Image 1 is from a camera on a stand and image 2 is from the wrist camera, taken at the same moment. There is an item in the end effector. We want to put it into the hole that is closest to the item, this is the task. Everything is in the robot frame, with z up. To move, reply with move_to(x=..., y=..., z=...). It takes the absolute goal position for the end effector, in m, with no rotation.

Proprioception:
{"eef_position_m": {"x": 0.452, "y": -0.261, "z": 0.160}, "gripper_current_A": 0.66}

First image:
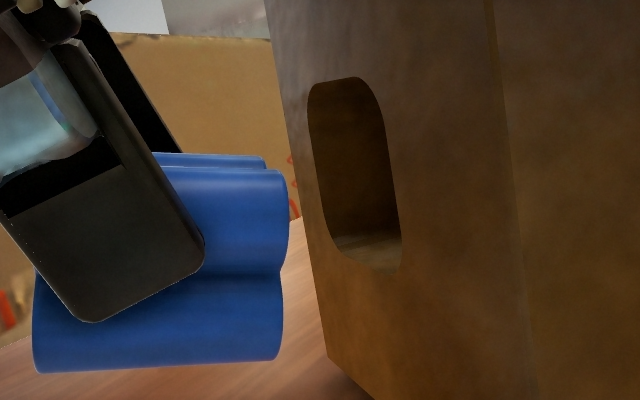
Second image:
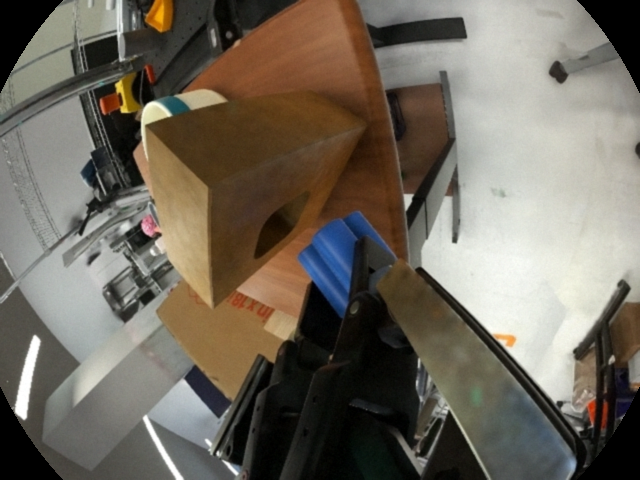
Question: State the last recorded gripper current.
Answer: 0.66 A
